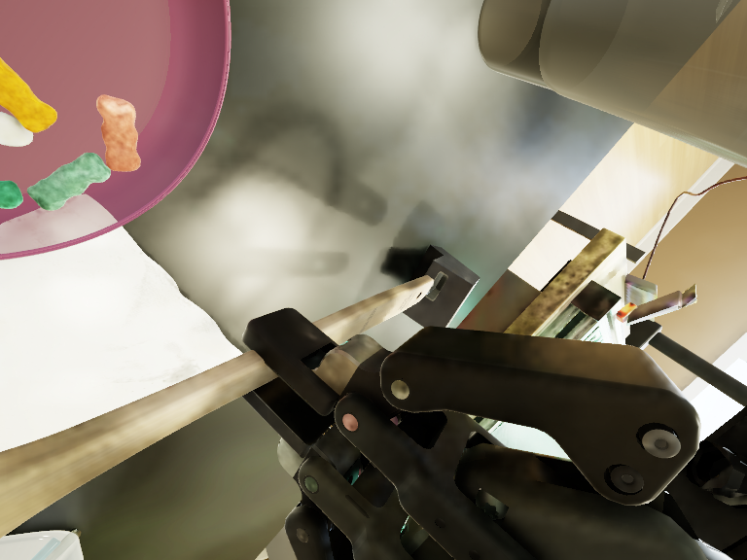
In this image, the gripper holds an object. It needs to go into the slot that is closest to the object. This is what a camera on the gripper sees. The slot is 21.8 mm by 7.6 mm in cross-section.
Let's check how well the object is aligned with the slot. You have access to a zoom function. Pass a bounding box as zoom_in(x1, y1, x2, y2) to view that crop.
zoom_in(370, 220, 480, 330)
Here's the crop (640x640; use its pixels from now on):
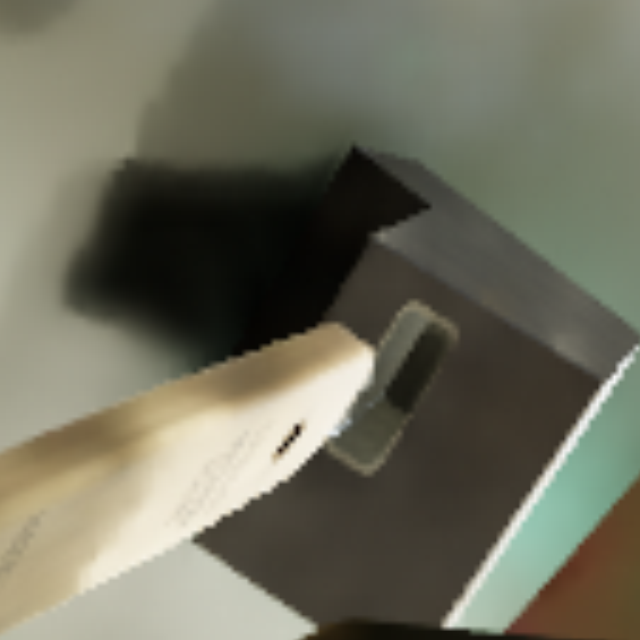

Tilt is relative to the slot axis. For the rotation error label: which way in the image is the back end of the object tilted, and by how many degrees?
Left, 4°

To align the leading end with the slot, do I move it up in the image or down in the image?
down

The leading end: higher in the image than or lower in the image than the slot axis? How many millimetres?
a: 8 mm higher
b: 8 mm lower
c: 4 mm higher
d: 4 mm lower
c
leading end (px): (327, 390)
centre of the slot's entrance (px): (390, 389)
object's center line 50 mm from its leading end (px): (158, 476)
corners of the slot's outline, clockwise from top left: (407, 305), (457, 336), (373, 471), (325, 440)
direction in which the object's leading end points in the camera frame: [0.47, -0.16, 0.87]
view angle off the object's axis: 22 degrees
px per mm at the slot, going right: 7.5
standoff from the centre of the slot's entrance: 21 mm
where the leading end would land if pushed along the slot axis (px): (371, 360)
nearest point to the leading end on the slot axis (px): (348, 421)
